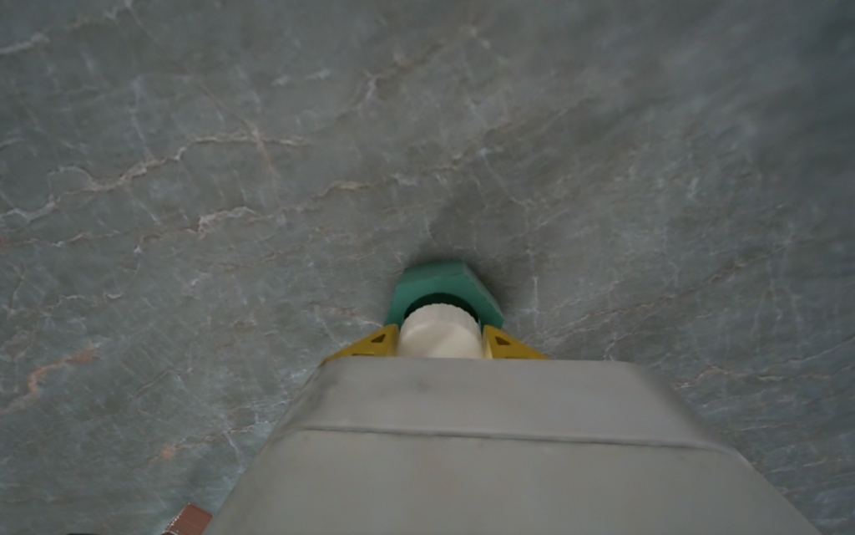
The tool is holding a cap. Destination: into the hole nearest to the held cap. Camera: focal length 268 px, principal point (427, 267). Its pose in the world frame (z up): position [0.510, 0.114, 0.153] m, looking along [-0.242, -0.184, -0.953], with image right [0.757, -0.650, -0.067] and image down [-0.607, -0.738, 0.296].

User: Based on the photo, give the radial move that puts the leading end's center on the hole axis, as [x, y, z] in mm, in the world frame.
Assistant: [1.2, 1.5, 0.0]
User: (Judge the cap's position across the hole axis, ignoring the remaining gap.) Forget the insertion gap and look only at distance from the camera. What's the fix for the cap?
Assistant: Move it toward the camera.
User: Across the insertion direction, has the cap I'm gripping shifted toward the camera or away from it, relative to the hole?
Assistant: It has shifted away from the camera.
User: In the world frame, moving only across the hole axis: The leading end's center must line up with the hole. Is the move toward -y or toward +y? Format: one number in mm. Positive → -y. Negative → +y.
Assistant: -1.5
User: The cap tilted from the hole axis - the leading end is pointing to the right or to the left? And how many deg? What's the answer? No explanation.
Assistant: 1° left
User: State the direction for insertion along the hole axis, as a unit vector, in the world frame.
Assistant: [0.00, 0.00, -1.00]
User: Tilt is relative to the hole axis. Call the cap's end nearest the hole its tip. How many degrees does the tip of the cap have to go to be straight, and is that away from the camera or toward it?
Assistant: 4°, away from the camera
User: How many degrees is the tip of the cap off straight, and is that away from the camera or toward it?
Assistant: 4°, toward the camera
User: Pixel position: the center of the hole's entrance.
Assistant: (440, 329)
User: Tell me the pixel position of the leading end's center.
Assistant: (440, 339)
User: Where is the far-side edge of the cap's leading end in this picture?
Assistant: (438, 371)
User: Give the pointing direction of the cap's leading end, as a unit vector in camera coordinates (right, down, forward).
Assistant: [0.05, -0.36, 0.93]
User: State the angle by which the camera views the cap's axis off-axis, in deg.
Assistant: 36
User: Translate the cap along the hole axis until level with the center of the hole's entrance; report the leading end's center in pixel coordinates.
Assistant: (440, 332)
